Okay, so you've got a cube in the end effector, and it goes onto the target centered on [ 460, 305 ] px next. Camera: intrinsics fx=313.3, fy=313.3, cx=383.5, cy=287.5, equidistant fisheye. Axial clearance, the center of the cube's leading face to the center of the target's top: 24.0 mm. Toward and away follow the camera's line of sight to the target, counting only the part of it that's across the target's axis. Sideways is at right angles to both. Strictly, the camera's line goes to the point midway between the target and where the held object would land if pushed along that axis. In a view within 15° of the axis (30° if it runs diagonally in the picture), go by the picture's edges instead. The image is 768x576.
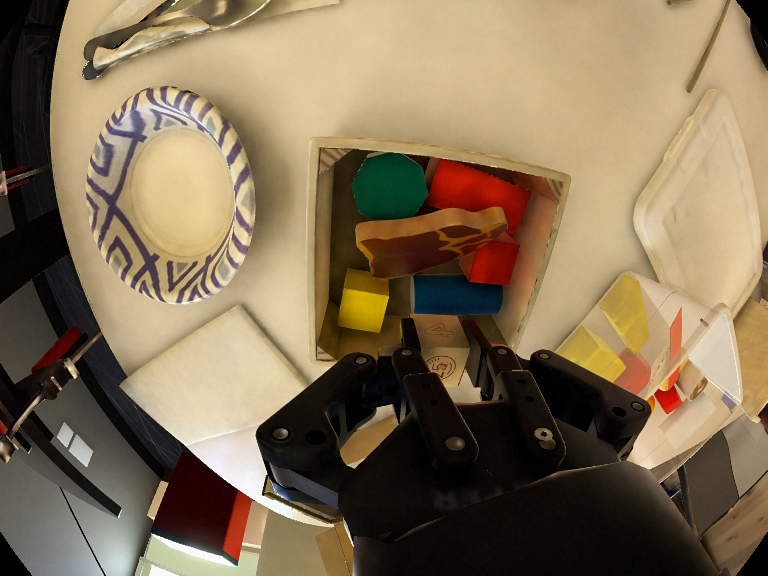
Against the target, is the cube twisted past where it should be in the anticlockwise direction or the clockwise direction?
clockwise

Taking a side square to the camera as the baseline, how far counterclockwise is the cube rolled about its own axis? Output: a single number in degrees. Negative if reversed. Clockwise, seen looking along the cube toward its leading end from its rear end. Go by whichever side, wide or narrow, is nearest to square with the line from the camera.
-22

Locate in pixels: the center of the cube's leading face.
x=429, y=334

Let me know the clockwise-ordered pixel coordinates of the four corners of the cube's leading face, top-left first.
x=408, y=312, x=458, y=315, x=447, y=352, x=401, y=351

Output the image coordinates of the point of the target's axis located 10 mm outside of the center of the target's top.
x=463, y=313

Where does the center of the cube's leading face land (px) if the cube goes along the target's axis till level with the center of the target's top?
x=423, y=312

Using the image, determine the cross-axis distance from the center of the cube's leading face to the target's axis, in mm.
24.6 mm
